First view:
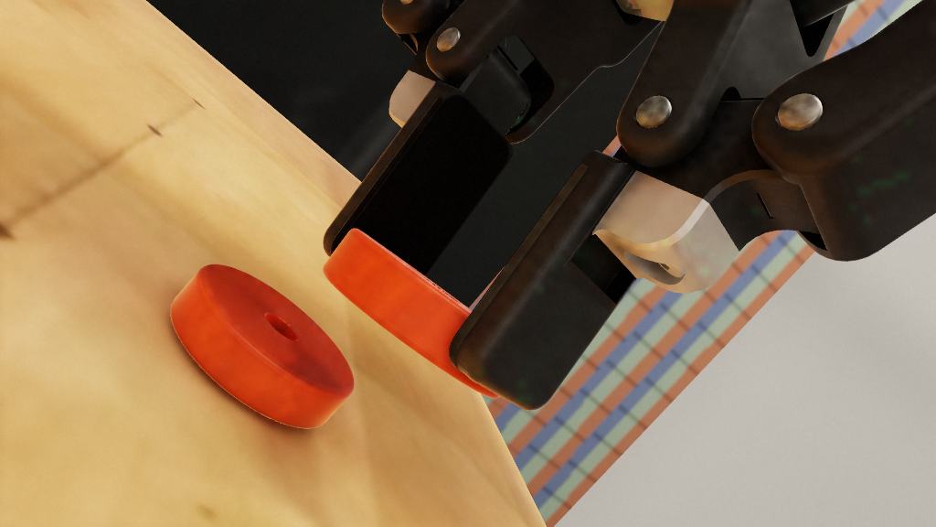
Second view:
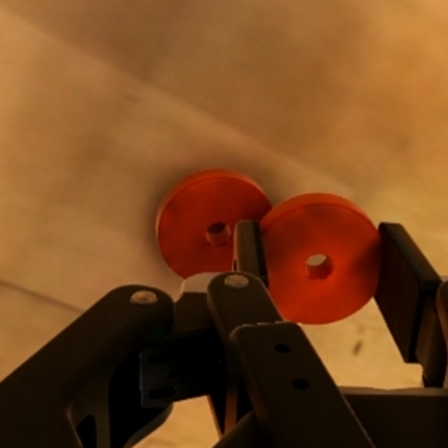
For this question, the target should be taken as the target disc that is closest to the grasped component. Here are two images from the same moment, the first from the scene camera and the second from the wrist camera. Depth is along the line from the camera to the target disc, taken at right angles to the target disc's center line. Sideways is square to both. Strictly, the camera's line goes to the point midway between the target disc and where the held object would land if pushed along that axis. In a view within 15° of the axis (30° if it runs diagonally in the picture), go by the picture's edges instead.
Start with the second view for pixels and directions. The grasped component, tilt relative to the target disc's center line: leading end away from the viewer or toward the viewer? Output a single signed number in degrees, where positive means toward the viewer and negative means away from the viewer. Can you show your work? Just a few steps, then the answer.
If it were straight, the grasped component would be seen about 31° from end-on
It's seen about 26° from end-on
Its tail end leans 31 - 26 = 5° toward the viewer, so its leading end points away from the viewer
So: -5
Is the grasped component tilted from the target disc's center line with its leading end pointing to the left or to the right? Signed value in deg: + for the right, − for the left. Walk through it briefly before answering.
Leading end at [313, 252]
10 mm back along its center line: [319, 268]
If it were straight, that would be at [324, 269]
The difference has a component of 4.7 px to the left
At about 3.72 px/mm, that's 4.7 / 3.72 = 1.3 mm
Its tail end leans asin(1.3 / 10) = 7° that way, so its leading end points to the right
So: 7
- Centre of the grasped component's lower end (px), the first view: [409, 334]
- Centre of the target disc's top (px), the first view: [282, 326]
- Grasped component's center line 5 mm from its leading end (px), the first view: [427, 310]
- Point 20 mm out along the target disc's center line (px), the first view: [350, 249]
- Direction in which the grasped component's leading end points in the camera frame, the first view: [-0.59, 0.81, -0.03]
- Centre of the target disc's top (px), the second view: [218, 234]
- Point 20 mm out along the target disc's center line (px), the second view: [229, 264]
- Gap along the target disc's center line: 18.7 mm
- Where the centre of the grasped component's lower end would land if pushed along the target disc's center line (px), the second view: [296, 226]
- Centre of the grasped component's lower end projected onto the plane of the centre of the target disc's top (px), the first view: [337, 414]
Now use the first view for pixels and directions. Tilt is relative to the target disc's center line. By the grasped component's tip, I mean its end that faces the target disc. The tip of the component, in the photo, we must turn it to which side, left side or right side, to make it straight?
left
